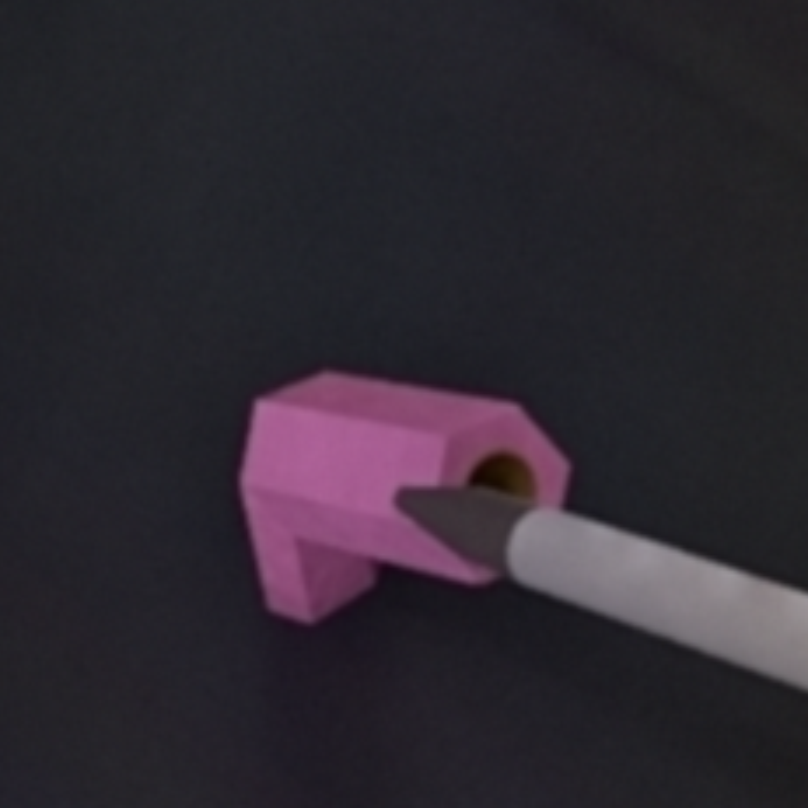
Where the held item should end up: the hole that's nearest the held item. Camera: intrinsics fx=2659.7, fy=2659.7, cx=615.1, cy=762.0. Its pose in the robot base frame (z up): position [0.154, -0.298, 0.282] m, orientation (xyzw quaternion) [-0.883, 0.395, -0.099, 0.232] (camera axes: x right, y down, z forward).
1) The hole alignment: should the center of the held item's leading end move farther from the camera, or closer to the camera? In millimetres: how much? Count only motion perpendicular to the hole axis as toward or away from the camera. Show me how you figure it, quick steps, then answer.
Leading end at (398, 496), hole at (500, 495)
Gap along the axis ≈ 2.2 mm
Pushed straight in, it lands at (378, 492)
Its miss has a component of 119.6 px closer to the camera
Scale that way ≈ 13.14 px/mm
Offset = 119.6 / 13.14 = 9.1 mm
Answer: 9.1 mm farther
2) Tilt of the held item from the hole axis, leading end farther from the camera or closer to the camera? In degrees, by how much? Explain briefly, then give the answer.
If it were straight, the held item would be seen about 34° from end-on
It's seen about 39° from end-on
Its back end leans 39 - 34 = 5° farther from the camera, so its leading end points closer to the camera
Answer: 5° closer
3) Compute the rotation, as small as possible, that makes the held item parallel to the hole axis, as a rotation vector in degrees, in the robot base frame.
[-6, 0, 0]
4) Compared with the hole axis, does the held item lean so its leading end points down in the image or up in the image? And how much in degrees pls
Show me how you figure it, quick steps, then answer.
Leading end at (398, 496)
30 mm back along its center line: (736, 616)
If it were straight, that would be at (712, 569)
The difference has a component of 41.6 px down in the image
At about 19.01 px/mm, that's 41.6 / 19.01 = 2.2 mm
Its back end leans asin(2.2 / 30) = 4° that way, so its leading end points up in the image
Answer: 4° up
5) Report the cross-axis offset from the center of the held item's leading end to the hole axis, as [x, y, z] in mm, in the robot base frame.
[7.1, -3.3, -4.8]
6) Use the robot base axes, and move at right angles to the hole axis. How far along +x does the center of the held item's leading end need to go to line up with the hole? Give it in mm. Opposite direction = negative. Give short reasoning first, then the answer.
Move down in the image ≈ -1.4 mm, along [-0.75, -0.37, -0.55]
Move farther from the camera ≈ 9.1 mm, along [0.66, -0.42, -0.62]
x: -1.4 × -0.75 + 9.1 × 0.66 = 7.1 mm
Answer: 7.1
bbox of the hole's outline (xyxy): [465, 453, 534, 537]
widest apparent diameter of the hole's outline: 85 px
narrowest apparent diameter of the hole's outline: 68 px
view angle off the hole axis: 36°
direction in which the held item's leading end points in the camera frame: [-0.66, -0.28, 0.70]
